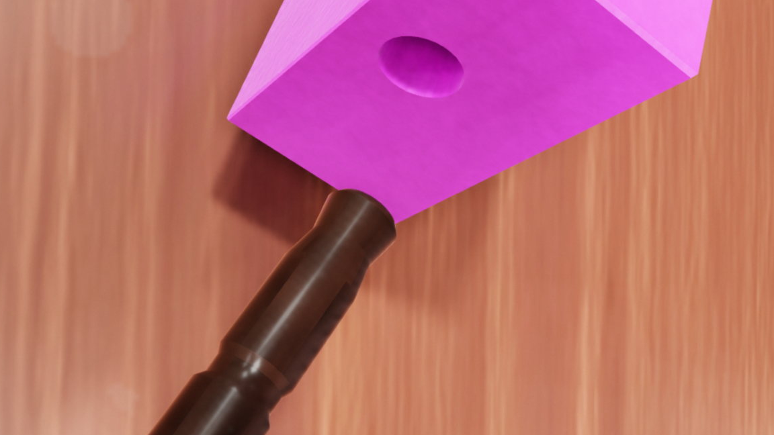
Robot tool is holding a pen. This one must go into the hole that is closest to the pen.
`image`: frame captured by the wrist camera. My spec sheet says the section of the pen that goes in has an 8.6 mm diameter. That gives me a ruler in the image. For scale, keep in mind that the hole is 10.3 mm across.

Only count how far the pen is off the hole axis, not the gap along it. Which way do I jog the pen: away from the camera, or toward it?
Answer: away

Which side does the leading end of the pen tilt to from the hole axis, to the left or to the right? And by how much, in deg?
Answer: 13 degrees right
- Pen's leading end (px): (366, 211)
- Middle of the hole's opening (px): (420, 67)
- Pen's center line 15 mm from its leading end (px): (285, 326)
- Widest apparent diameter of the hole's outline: 90 px
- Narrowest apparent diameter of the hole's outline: 56 px
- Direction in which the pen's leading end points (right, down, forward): [0.50, -0.73, 0.46]
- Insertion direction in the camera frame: [0.30, -0.82, 0.49]
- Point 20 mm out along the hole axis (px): (366, 211)
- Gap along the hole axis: 21 mm
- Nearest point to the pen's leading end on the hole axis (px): (363, 219)
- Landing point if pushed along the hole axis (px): (424, 58)
